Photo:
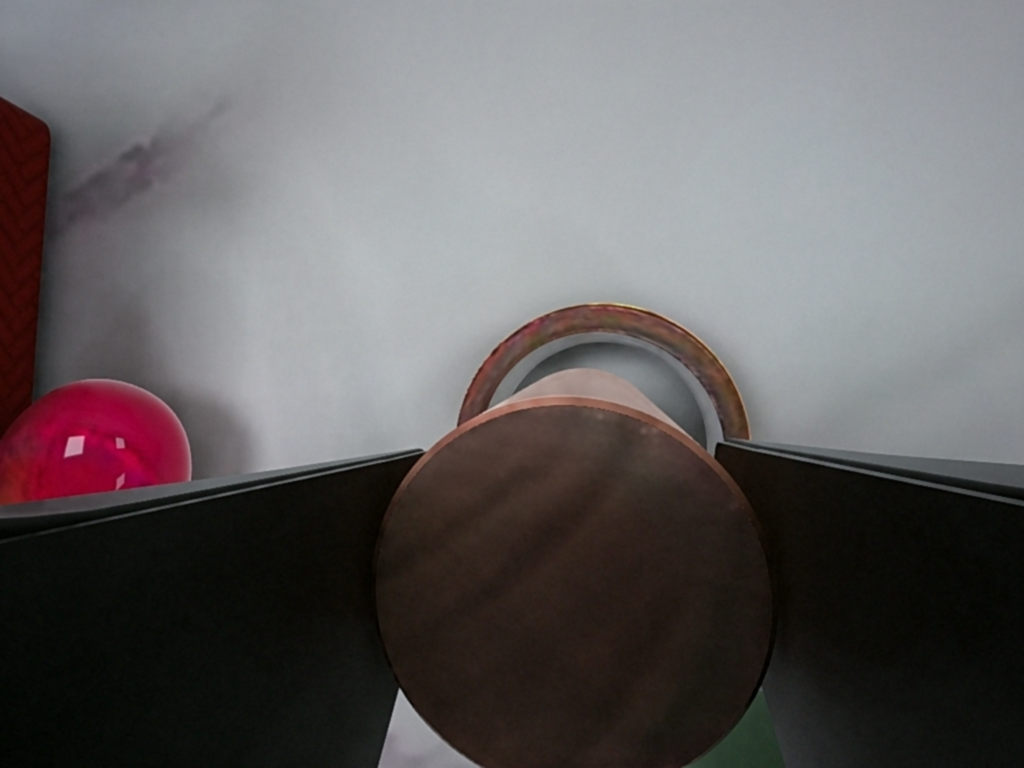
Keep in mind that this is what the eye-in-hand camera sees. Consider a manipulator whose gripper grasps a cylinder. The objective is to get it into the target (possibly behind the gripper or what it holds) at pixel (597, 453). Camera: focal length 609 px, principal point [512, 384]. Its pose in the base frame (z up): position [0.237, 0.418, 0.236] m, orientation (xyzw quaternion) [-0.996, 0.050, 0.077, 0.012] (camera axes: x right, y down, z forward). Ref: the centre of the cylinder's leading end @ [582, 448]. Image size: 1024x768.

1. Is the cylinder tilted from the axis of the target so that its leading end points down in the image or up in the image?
up
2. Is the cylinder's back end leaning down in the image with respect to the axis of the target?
yes
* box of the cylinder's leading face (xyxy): [503, 368, 664, 527]
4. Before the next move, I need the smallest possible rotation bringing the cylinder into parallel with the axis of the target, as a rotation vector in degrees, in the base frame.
[-4, 0, 0]
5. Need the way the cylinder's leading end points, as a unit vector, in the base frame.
[-0.01, 0.07, -1.00]
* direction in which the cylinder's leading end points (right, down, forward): [0.14, -0.05, 0.99]
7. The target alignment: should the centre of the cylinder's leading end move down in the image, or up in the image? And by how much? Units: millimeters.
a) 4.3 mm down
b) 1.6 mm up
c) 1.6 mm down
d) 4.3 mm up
a
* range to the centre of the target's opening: 19.7 cm
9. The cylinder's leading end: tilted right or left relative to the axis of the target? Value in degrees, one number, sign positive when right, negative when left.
-1
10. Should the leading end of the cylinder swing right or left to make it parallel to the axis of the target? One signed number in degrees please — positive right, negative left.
+1
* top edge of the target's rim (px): [597, 331]
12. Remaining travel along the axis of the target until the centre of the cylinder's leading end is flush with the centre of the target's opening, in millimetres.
Hard to tell from nearly end-on: roughly 13 to 34 mm. A side view would settle it.
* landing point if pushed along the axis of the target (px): [586, 439]
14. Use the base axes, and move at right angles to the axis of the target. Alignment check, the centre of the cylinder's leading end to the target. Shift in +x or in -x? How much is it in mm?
3.2 mm +x
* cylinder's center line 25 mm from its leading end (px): [579, 465]
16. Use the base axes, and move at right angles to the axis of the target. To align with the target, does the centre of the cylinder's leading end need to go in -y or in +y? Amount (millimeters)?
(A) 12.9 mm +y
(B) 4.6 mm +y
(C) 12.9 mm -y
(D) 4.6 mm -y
D
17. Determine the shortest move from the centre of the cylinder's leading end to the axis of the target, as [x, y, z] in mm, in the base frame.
[3.2, -4.6, 0.0]
